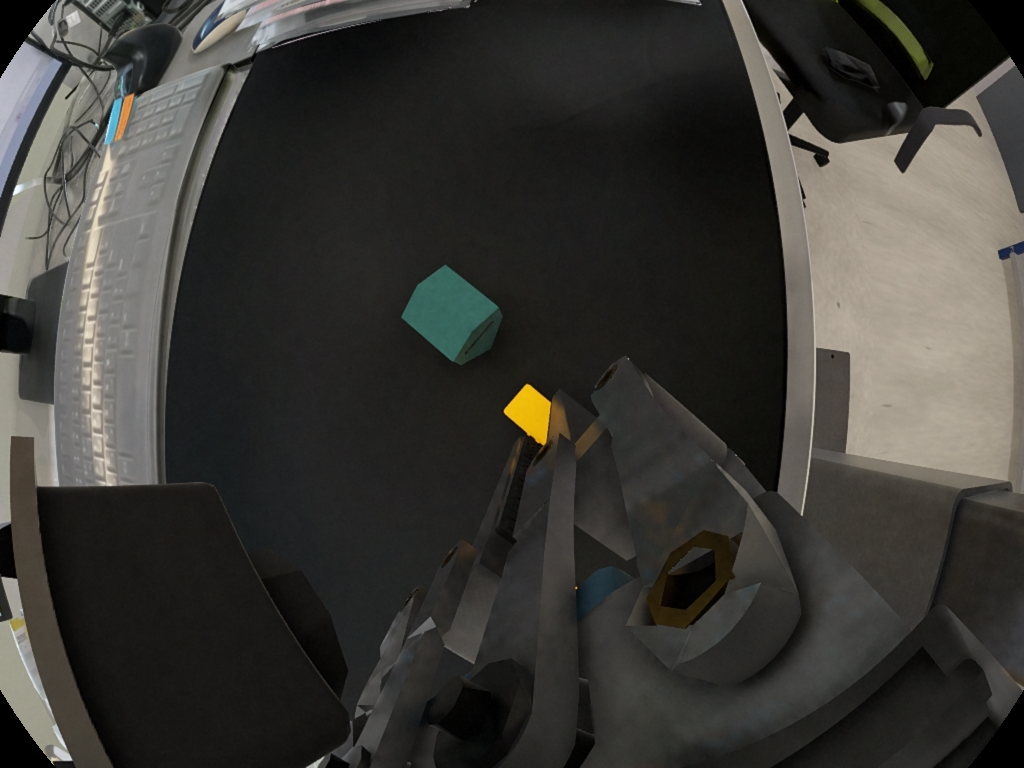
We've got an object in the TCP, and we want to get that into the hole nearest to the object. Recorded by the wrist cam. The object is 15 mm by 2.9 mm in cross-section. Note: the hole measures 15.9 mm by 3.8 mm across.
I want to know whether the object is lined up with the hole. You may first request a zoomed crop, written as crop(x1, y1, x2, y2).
crop(410, 290, 560, 440)
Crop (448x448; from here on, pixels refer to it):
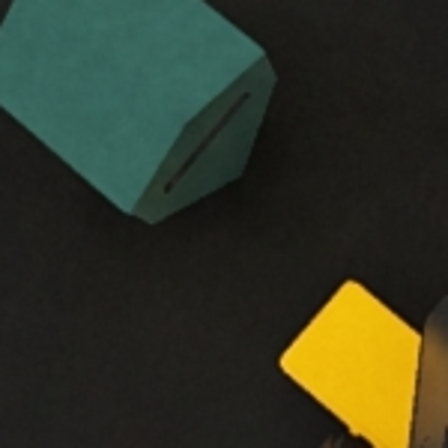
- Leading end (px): (314, 320)
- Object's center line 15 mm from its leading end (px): (399, 393)
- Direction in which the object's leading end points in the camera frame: [-0.76, -0.64, 0.14]
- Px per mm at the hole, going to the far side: 1.7
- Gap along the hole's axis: 26.3 mm
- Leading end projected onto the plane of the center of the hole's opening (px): (167, 196)
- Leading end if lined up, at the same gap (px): (356, 268)
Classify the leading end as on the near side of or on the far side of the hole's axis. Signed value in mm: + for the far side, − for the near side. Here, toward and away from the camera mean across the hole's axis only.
3.0
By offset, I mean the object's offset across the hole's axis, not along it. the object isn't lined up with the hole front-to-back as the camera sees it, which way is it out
back, away from the camera
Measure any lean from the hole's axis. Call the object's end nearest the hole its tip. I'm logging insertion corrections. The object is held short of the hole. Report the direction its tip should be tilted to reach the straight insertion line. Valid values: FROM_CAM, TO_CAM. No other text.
TO_CAM
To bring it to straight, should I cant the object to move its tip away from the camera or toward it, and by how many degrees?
Tip toward the camera, 3°
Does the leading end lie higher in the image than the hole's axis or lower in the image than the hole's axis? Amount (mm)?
Lower, 9.0 mm
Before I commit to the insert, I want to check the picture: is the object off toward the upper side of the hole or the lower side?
It's off toward the lower side in the picture.
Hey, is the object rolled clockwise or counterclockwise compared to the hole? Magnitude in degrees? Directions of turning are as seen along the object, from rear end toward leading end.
Clockwise, 8°
